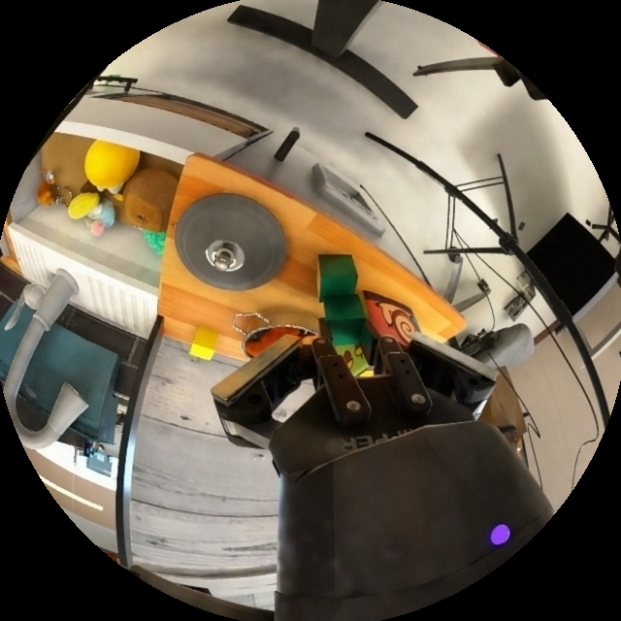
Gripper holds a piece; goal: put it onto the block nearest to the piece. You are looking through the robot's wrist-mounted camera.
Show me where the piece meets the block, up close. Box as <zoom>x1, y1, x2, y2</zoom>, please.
<zoom>300, 260, 410, 370</zoom>
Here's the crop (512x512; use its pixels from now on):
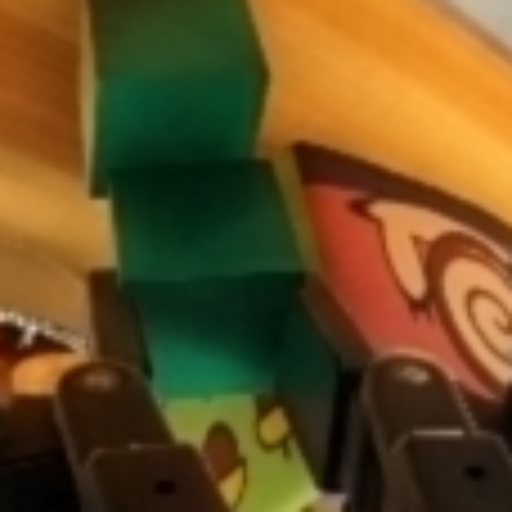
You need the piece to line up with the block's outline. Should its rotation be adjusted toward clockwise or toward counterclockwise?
It should be adjusted toward clockwise.
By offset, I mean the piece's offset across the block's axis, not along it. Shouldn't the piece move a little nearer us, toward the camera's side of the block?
Yes
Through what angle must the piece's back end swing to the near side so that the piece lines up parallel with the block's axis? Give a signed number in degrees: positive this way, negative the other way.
-9
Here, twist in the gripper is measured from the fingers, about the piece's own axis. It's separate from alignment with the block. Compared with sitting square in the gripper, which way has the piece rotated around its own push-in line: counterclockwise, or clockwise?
It has rotated counterclockwise, by 5 degrees.
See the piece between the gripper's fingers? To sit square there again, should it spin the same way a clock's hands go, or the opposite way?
It should spin the same way as a clock's hands, by 5°.
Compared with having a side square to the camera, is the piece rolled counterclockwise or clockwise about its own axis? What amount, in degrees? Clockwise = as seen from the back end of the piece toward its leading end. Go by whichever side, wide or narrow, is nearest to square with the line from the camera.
clockwise, 10 degrees
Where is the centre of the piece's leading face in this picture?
[189, 225]
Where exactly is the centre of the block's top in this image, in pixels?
[176, 141]
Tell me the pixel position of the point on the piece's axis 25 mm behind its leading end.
[208, 323]
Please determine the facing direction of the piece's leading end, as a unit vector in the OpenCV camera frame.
[-0.03, -0.65, 0.76]
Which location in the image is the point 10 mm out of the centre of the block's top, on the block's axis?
[184, 183]
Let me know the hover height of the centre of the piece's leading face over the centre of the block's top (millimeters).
3.1 mm
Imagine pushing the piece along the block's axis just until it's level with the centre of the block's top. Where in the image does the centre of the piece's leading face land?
[186, 212]
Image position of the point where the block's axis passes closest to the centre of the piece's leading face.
[179, 153]
